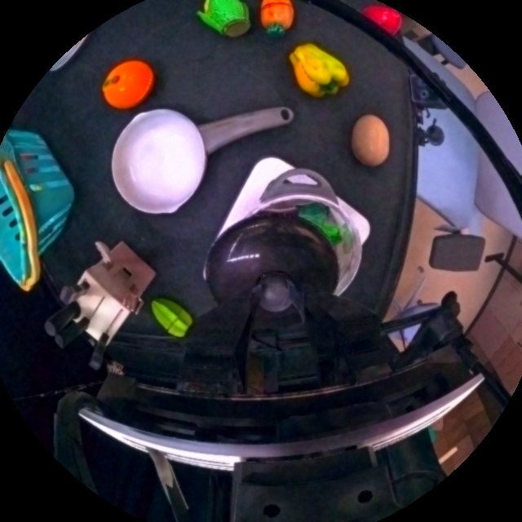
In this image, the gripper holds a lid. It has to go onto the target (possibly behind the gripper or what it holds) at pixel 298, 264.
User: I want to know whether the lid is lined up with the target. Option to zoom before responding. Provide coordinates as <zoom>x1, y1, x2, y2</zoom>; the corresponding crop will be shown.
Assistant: <zoom>100, 110, 410, 420</zoom>
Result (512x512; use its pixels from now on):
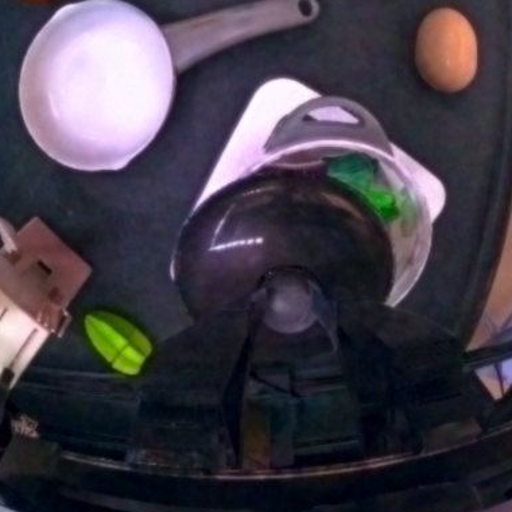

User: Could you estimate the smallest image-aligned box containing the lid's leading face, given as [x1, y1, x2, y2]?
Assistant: [176, 169, 393, 355]

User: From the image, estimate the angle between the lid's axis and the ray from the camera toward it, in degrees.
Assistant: 34°

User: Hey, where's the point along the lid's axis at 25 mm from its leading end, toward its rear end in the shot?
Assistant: (288, 310)

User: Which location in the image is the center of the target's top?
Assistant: (327, 255)

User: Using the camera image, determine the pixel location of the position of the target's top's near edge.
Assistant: (306, 142)

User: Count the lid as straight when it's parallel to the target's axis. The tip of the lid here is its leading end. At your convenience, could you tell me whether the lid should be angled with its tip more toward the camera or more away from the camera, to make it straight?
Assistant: Toward

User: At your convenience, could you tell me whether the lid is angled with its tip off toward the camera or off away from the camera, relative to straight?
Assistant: Away

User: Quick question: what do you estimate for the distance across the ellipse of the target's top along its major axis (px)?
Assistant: 224 px

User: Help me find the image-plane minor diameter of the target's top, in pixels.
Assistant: 192 px

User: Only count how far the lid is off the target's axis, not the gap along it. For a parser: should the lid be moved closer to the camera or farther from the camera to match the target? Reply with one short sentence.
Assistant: It should be moved closer to the camera.

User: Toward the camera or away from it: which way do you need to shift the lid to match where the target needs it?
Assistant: Toward

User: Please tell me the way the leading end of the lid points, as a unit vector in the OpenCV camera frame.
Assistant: [0.01, -0.48, 0.88]

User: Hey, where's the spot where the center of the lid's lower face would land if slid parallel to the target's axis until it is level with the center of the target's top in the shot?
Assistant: (285, 276)

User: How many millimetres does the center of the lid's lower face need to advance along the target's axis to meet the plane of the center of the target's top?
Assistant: 2.7 mm

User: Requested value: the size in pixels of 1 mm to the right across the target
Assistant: 2.0

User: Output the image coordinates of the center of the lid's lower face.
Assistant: (285, 279)

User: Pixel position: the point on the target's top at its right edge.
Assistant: (432, 231)

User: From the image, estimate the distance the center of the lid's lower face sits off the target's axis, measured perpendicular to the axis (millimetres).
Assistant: 24.4 mm
